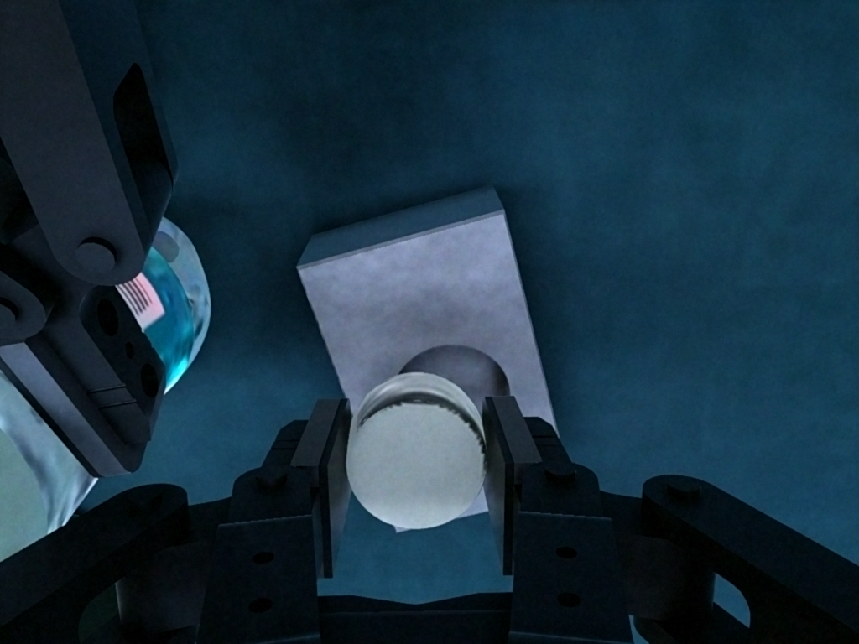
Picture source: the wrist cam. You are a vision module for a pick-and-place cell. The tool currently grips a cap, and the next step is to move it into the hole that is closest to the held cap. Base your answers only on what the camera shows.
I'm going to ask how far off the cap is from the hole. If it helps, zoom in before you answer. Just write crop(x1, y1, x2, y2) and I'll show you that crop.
crop(250, 190, 560, 500)
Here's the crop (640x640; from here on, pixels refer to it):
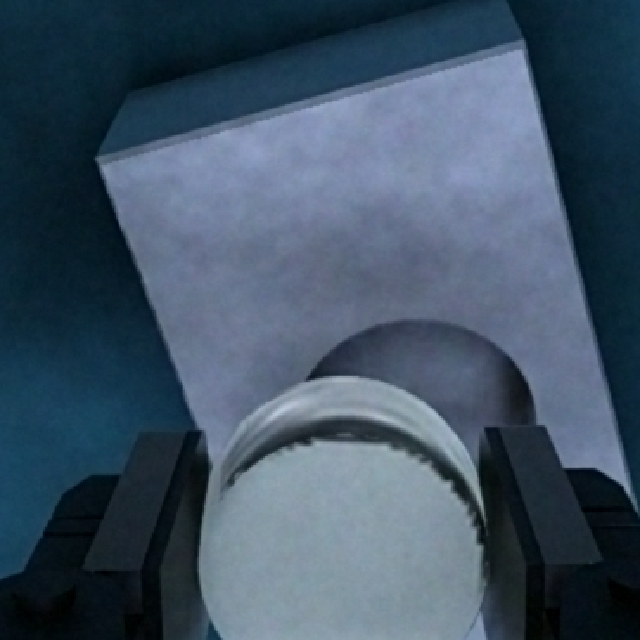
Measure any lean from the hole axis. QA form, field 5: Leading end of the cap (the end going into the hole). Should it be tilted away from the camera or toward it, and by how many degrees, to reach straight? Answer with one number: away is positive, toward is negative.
-10°
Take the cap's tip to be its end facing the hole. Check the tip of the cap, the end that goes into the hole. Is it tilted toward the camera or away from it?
Away from it
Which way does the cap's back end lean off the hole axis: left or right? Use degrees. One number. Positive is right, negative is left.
+1
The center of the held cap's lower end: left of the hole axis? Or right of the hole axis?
left
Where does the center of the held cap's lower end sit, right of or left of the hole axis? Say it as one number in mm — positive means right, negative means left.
-9.3
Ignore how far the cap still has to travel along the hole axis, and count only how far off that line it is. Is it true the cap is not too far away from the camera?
Yes
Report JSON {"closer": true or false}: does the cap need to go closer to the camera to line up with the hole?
{"closer": false}
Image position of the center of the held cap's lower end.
(343, 500)
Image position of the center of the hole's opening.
(415, 430)
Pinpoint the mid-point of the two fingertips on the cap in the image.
(344, 535)
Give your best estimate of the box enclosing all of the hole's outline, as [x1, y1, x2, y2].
[293, 319, 536, 533]
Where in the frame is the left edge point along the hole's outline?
(293, 435)
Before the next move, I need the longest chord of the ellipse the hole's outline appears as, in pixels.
244 px
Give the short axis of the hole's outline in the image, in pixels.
214 px
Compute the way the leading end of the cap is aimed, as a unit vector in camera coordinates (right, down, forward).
[-0.02, -0.23, 0.97]
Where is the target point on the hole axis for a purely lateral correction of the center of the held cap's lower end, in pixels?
(426, 556)
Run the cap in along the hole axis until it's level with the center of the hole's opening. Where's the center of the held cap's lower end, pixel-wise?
(344, 380)
